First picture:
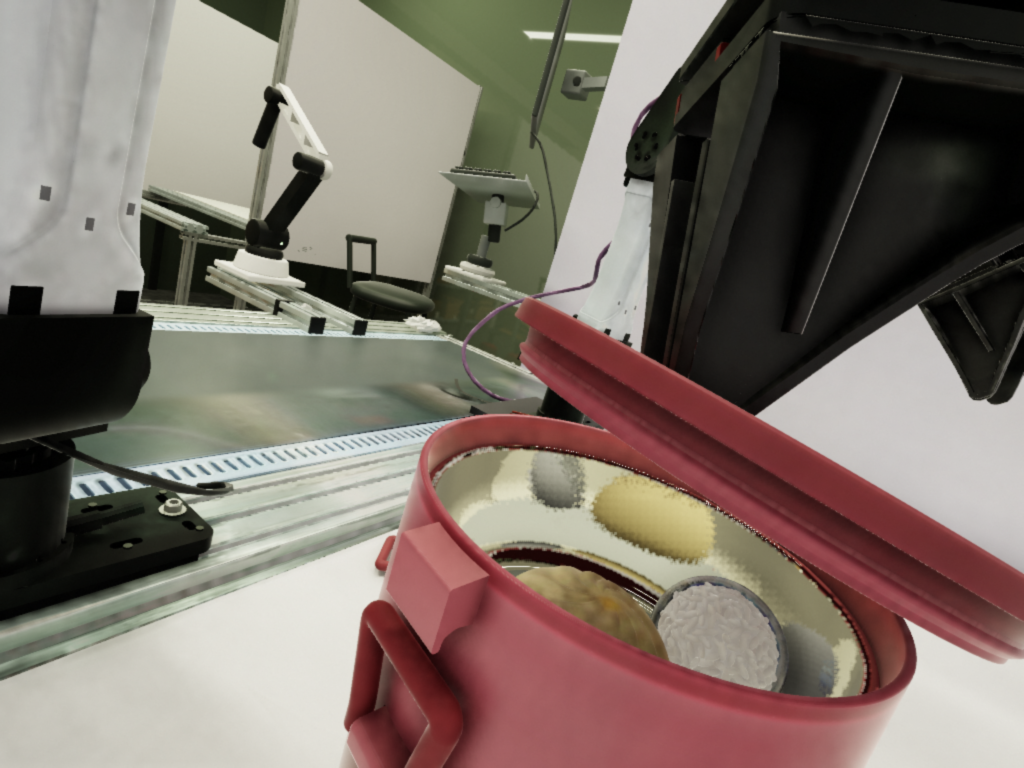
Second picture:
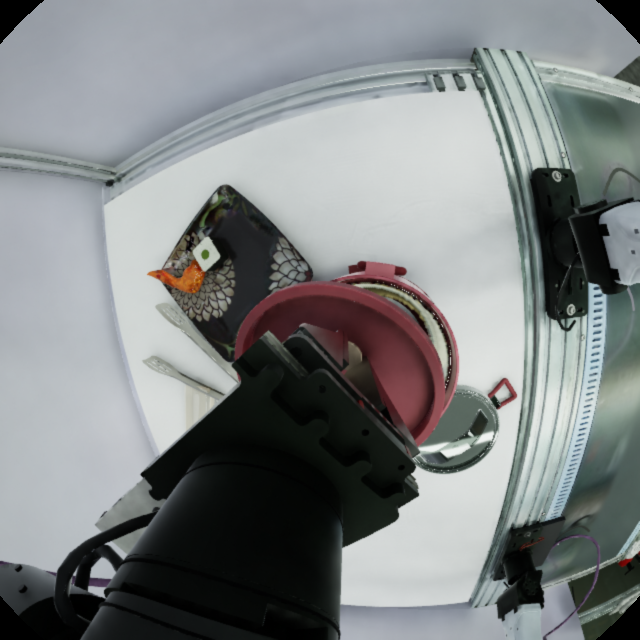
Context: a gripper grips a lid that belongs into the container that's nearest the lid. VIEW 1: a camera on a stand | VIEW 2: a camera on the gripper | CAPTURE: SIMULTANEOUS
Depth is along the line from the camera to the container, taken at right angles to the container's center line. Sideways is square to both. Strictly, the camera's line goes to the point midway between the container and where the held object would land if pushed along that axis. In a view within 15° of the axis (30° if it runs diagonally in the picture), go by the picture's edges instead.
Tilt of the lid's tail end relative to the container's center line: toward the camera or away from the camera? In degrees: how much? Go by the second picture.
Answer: Away, 15°
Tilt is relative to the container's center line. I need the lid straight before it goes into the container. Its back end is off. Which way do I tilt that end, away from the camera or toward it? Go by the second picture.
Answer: Toward the camera.
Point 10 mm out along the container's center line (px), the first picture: (659, 478)
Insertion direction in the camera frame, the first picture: [-0.29, 0.93, 0.24]
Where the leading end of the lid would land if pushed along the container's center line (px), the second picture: (341, 369)
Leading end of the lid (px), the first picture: (721, 477)
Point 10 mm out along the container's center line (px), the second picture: (361, 377)
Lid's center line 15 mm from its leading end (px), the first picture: (750, 432)
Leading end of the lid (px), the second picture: (336, 379)
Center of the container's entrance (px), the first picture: (648, 507)
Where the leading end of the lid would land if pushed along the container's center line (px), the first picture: (695, 537)
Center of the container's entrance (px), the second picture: (363, 372)
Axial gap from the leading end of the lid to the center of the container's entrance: 19.6 mm
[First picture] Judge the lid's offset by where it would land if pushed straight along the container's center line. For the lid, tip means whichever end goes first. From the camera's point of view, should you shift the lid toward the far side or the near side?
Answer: The far side
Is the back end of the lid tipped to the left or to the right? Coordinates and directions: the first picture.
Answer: right
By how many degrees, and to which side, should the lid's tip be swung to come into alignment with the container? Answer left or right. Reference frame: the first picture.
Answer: 10 degrees, right
